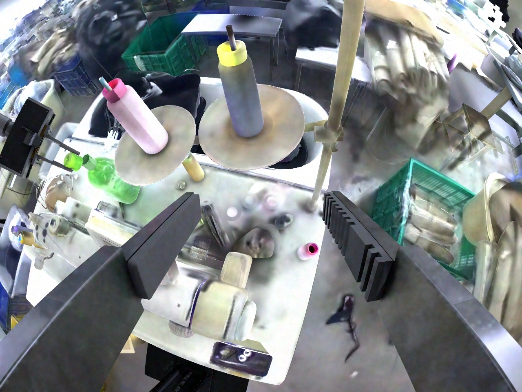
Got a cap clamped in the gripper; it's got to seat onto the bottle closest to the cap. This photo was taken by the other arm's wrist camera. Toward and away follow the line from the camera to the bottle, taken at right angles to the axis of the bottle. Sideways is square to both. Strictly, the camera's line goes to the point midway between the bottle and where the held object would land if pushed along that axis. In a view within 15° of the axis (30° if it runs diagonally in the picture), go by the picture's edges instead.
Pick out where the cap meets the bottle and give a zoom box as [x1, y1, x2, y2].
[30, 120, 130, 220]
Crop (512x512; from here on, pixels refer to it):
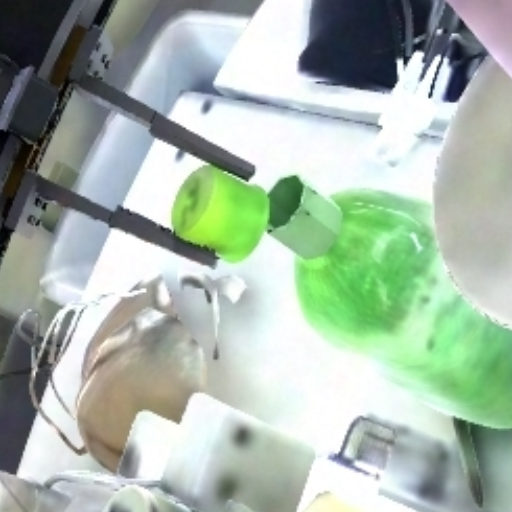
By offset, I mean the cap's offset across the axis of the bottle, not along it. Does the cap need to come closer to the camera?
Yes.
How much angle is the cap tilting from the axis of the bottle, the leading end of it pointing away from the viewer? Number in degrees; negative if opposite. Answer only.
0
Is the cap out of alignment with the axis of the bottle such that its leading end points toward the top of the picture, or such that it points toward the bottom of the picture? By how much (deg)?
4° up
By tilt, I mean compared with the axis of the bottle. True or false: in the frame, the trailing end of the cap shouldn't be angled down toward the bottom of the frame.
True
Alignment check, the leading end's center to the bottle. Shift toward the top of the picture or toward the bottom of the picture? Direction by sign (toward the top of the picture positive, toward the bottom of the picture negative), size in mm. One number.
18
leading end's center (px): [244, 224]
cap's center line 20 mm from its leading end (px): [215, 208]
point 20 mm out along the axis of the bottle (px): [255, 181]
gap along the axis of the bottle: 4 mm
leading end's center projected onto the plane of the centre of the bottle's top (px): [249, 228]
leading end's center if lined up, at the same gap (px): [277, 198]
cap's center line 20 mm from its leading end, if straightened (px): [216, 205]
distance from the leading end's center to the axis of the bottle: 22 mm
